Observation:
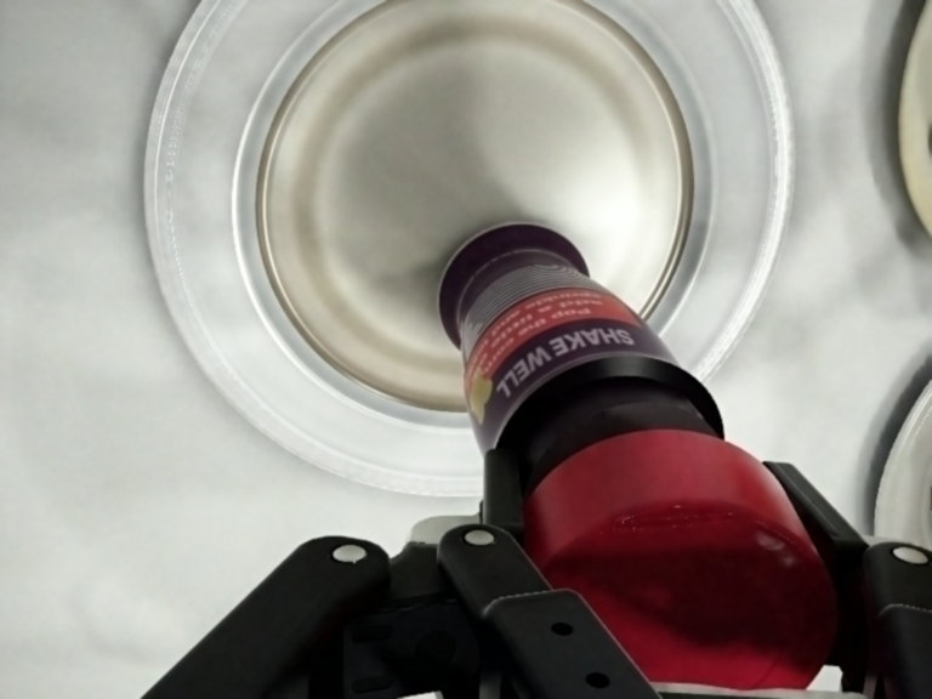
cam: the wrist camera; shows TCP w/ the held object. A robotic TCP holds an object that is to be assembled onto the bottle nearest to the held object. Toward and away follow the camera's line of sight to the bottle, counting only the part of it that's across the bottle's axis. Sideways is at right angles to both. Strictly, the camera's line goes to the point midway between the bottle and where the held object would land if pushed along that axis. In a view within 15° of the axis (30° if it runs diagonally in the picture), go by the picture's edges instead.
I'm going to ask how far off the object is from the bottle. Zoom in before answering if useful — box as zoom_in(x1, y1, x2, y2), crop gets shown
zoom_in(370, 239, 830, 699)
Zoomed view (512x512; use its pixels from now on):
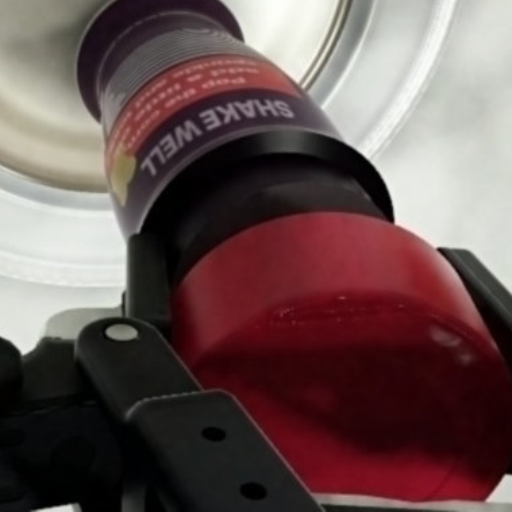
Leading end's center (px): (314, 343)
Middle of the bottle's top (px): (286, 286)
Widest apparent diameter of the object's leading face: 313 px
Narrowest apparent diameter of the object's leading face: 247 px
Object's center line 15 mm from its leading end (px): (332, 409)
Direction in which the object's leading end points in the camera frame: [0.03, -0.42, 0.91]
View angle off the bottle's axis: 41 degrees
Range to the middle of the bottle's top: 16.3 cm
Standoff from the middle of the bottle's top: 15.1 mm
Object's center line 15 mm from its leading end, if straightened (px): (351, 410)
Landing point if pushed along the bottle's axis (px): (283, 288)

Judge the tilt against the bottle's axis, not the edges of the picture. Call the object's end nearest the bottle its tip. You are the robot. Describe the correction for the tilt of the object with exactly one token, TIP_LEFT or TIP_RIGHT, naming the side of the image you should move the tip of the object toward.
TIP_LEFT

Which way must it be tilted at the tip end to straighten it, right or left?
left

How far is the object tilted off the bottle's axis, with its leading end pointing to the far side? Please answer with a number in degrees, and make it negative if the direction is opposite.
6

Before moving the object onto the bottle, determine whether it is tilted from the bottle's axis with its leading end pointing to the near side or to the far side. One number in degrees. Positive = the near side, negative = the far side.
-6
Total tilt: 11 degrees
